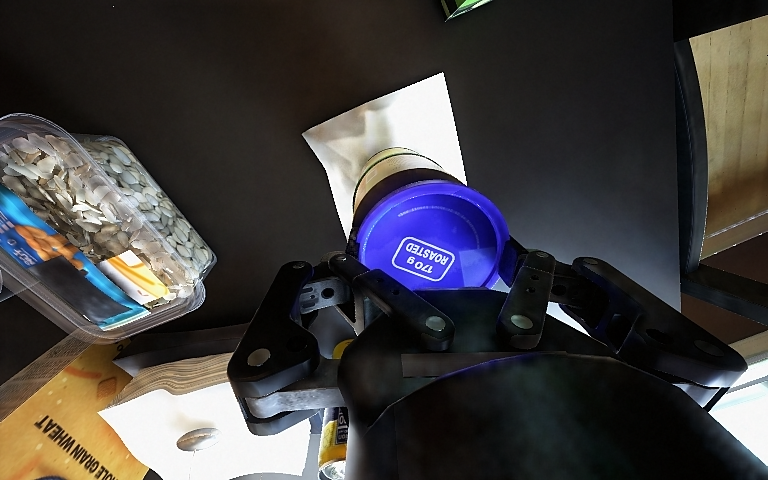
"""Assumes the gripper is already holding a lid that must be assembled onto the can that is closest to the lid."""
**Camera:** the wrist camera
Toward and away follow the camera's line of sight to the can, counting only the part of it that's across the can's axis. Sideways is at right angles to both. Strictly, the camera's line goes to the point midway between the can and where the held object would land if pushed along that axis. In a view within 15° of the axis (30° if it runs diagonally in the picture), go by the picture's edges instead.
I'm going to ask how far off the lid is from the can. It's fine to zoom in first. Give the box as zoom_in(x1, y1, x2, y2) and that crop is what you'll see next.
zoom_in(240, 90, 530, 380)
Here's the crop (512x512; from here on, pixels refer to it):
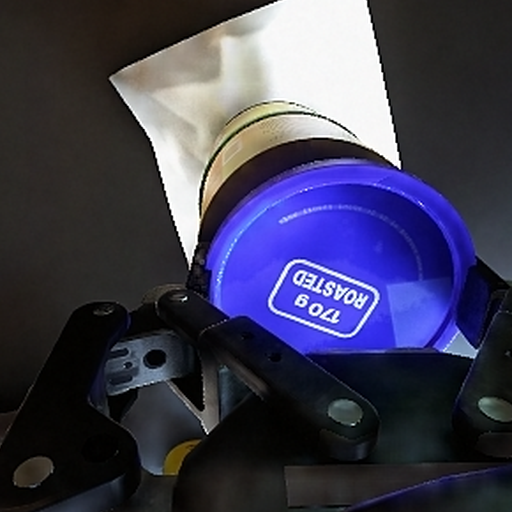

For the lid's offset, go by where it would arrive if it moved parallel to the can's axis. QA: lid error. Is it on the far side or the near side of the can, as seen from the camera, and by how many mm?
Far side, 6.6 mm

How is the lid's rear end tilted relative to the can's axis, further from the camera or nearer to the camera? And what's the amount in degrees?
0.3° further

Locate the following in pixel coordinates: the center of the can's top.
(311, 253)

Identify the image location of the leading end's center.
(333, 288)

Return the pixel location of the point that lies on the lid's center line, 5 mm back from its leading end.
(336, 296)

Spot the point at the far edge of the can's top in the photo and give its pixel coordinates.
(349, 338)

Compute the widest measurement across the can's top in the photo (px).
231

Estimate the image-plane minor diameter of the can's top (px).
205

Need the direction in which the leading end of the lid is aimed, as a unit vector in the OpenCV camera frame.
[-0.02, -0.45, 0.89]

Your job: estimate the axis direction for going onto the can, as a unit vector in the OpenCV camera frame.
[-0.06, -0.43, 0.90]

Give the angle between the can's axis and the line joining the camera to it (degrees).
26.5

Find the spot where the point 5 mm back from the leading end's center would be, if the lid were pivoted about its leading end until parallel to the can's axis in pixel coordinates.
(337, 295)

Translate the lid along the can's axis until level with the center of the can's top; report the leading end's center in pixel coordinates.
(323, 266)
